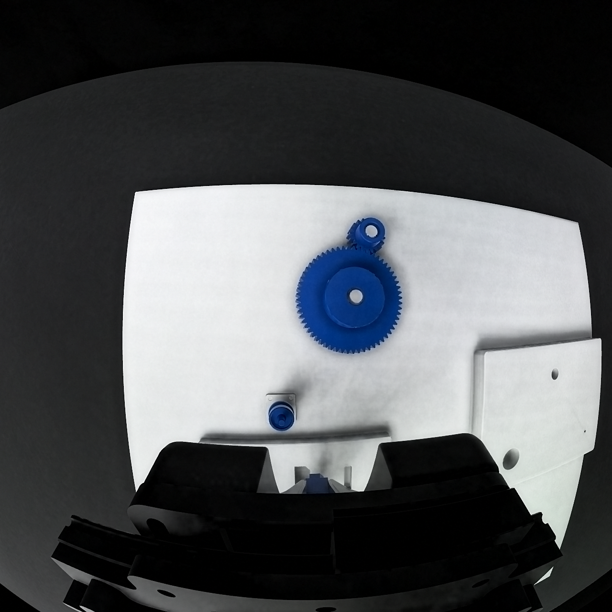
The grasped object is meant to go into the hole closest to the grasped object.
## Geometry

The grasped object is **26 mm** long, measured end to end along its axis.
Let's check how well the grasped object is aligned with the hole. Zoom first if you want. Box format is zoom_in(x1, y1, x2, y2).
zoom_in(260, 440, 360, 540)
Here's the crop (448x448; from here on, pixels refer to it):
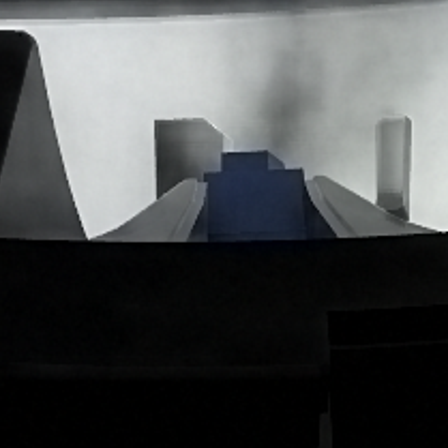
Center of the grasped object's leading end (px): [255, 206]
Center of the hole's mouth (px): [194, 180]
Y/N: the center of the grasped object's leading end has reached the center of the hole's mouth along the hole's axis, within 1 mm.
No
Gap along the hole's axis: 8 mm
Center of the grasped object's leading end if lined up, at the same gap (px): [199, 207]
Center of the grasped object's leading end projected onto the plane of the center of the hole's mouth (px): [247, 179]
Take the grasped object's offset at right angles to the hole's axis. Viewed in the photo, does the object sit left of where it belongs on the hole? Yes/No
No
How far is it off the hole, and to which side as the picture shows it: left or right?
7 mm to the right
